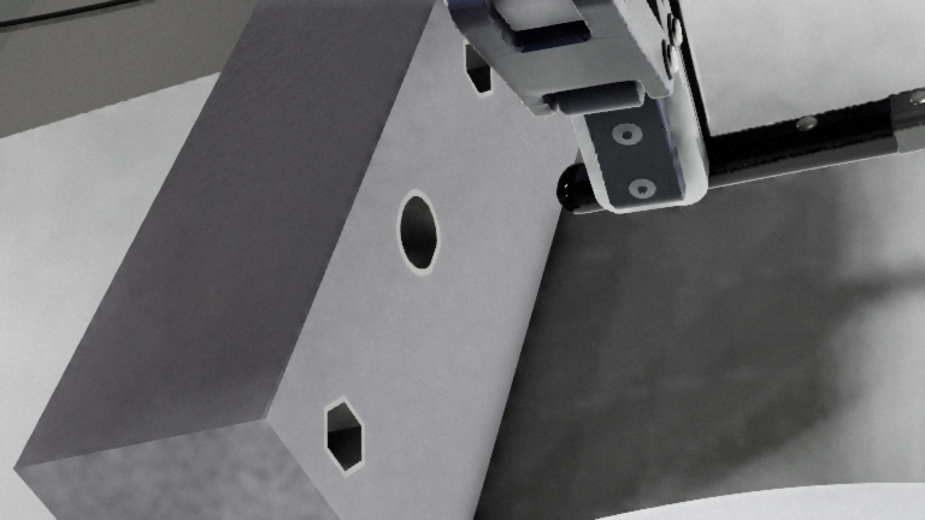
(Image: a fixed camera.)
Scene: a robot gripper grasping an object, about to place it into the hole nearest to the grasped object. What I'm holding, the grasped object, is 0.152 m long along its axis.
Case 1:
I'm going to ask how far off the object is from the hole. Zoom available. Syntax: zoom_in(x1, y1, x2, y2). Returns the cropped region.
zoom_in(280, 0, 790, 510)
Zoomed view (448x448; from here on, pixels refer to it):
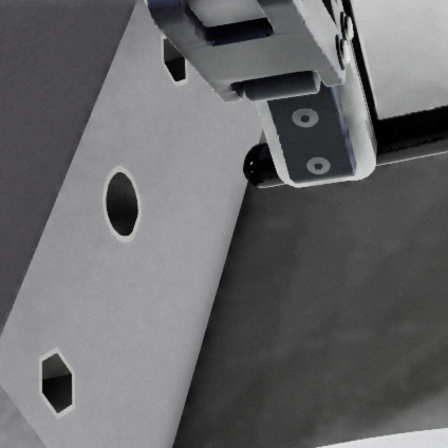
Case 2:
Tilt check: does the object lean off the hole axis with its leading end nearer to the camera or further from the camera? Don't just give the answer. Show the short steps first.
If it were straight, the object would be seen about 66° from end-on
It's seen about 77° from end-on
Its tail end leans 77 - 66 = 11° further from the camera, so its leading end points nearer to the camera
So: Nearer
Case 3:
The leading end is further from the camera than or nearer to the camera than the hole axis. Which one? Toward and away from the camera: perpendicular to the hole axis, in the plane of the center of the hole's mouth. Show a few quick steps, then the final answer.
Leading end at (243, 168), hole at (122, 204)
Gap along the axis ≈ 31.8 mm
Pushed straight in, it lands at (126, 197)
Its miss has a component of 5.9 px further from the camera
Scale that way ≈ 1.96 px/mm
Offset = 5.9 / 1.96 = 3.0 mm
So: Further
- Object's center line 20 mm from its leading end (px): (327, 152)
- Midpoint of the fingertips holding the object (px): (331, 150)
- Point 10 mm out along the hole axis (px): (158, 195)
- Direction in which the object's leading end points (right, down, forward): [-0.94, 0.18, 0.29]
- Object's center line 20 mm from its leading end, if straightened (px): (322, 149)
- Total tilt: 11°
